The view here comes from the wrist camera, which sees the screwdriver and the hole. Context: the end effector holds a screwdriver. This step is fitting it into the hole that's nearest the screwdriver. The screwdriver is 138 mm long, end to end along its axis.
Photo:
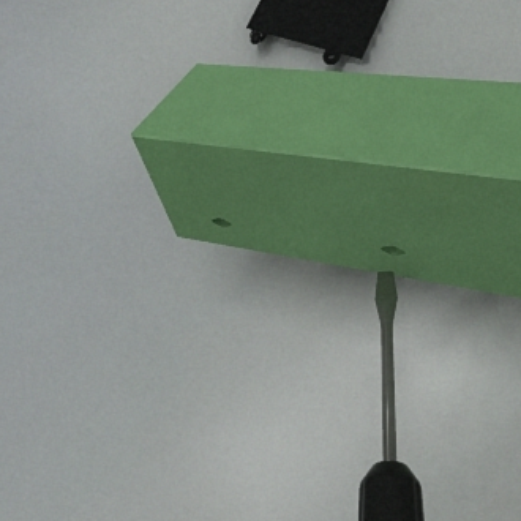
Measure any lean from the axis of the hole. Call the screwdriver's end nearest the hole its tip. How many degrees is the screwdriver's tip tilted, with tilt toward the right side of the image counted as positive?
-17°
